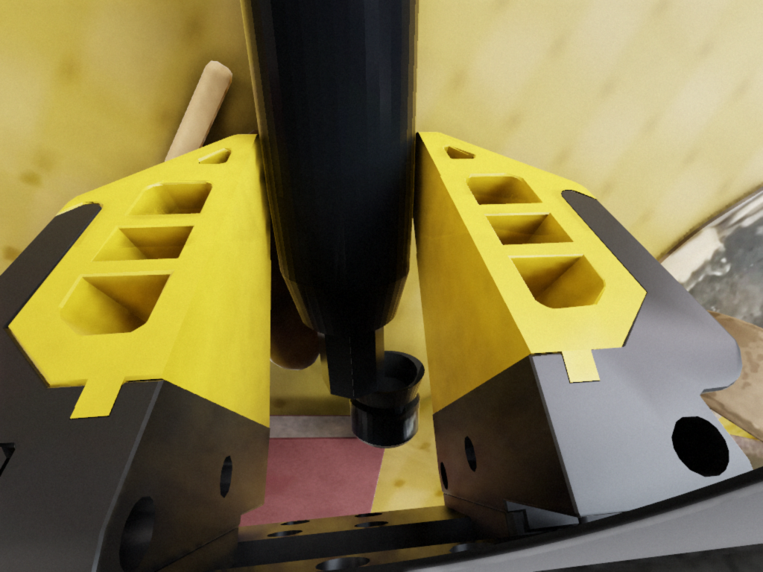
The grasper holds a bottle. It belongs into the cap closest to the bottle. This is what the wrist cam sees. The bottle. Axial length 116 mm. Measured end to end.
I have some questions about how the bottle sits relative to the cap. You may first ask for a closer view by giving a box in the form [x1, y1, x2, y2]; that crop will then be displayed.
[80, 80, 470, 470]
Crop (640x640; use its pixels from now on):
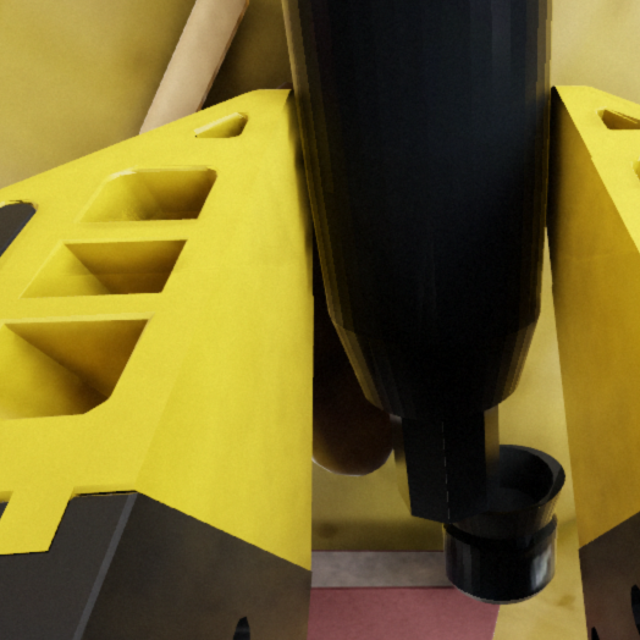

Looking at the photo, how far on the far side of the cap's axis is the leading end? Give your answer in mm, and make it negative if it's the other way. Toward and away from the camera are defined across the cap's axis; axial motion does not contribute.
-8.9

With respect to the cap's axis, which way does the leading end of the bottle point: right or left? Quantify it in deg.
right, 1°

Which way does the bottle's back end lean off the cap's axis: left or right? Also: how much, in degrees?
left, 1°

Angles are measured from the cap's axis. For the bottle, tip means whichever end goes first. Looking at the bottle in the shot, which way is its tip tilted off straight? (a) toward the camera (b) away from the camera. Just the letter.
b

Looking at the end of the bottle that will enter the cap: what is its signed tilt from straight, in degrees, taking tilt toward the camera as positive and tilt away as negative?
-3°

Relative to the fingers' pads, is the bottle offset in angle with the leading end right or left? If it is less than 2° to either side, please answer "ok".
ok

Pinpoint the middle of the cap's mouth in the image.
[500, 477]

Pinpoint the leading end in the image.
[449, 488]

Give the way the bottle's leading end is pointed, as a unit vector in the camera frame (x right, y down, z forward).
[0.01, 0.89, 0.45]

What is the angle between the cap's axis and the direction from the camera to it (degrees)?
54°

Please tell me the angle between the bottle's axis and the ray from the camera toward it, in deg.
50°

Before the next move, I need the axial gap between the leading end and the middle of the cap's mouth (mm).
4.2 mm

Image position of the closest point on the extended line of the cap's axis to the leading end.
[501, 460]

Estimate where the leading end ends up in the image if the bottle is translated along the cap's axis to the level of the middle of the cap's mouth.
[449, 507]
